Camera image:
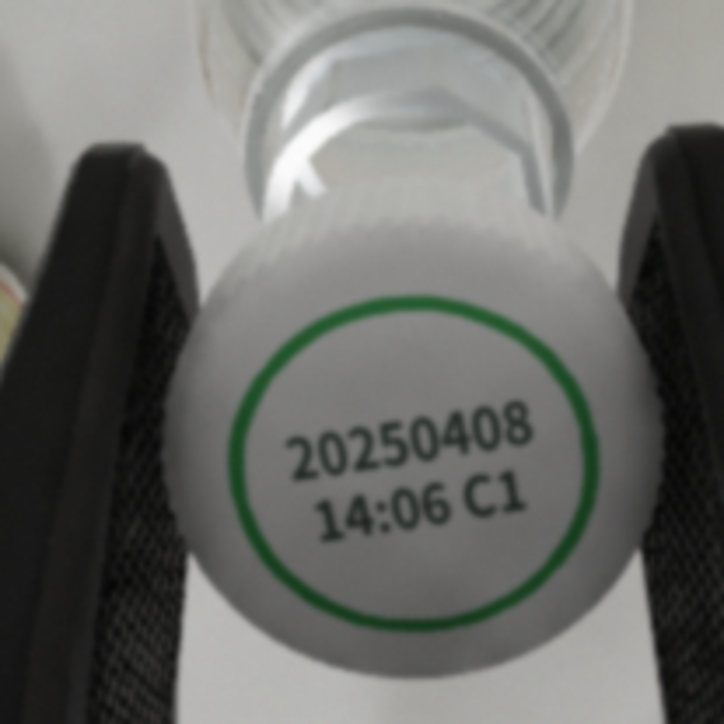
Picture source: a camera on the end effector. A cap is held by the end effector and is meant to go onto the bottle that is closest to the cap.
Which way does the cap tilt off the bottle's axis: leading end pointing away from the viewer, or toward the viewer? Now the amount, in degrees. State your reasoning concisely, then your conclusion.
If it were straight, the cap would be seen about 34° from end-on
It's seen about 20° from end-on
Its tail end leans 34 - 20 = 14° toward the viewer, so its leading end points away from the viewer
Answer: 14° away
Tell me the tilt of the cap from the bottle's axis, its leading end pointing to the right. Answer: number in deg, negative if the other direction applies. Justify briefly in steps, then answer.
Leading end at (411, 393)
10 mm back along its center line: (413, 446)
If it were straight, that would be at (412, 479)
The difference has a component of 1.2 px to the right
At about 15.99 px/mm, that's 1.2 / 15.99 = 0.1 mm
Its tail end leans asin(0.1 / 10) = 1° that way, so its leading end points to the left
Answer: -1
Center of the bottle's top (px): (408, 225)
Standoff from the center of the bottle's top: 27.0 mm
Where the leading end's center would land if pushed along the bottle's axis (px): (410, 220)
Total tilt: 14°
